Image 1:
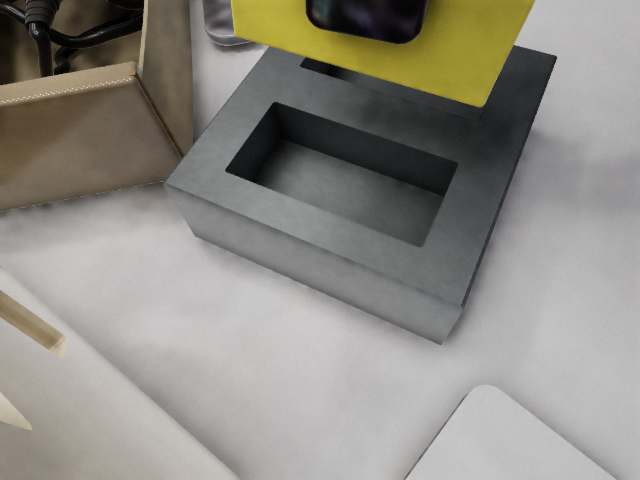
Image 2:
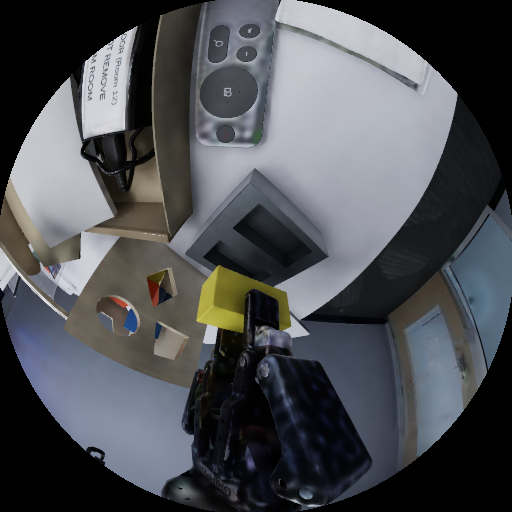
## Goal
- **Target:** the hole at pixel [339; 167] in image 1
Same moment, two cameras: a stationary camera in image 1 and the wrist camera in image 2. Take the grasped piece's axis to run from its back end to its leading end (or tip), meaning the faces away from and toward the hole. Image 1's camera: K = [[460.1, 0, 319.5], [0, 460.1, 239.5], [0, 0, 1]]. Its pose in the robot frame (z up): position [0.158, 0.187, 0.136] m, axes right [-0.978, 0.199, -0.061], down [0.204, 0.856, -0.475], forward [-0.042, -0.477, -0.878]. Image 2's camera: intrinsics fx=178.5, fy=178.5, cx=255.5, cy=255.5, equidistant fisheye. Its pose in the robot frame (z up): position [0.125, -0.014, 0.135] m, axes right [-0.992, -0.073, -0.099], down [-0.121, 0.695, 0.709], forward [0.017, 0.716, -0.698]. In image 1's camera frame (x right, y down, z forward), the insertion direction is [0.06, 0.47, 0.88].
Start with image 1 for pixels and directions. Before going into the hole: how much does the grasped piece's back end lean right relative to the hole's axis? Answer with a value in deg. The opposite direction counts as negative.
7
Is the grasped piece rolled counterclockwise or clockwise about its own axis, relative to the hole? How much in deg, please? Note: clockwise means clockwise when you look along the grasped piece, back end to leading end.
Counterclockwise, 7°
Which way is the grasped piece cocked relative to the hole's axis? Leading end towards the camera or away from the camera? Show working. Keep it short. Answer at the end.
If it were straight, the grasped piece would be seen about 52° from end-on
It's seen about 54° from end-on
Its back end leans 54 - 52 = 2° away from the camera, so its leading end points towards the camera
So: Towards
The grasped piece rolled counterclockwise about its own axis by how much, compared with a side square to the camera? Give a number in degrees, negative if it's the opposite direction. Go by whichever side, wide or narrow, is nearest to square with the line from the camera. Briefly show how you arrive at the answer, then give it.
Across its leading end, its midline runs from [257, 3] to [492, 69]
Square to the camera, that would run from [251, 15] to [493, 55]
So it's rolled about 10° clockwise
So: -10
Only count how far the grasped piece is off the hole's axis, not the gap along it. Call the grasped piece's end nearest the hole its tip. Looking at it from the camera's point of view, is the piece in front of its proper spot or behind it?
behind
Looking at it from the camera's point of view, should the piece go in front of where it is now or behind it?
front
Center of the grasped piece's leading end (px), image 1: [371, 35]
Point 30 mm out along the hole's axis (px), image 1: [336, 85]
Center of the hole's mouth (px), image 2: [237, 266]
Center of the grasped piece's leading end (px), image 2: [245, 289]
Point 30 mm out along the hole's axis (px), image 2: [231, 294]
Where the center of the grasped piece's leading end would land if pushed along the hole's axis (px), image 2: [250, 258]
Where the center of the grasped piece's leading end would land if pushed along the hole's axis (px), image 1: [367, 126]
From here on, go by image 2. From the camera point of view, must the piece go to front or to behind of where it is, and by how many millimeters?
To behind, 13.7 mm
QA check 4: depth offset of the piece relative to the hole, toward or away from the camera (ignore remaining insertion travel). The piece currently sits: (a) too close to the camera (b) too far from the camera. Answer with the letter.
a
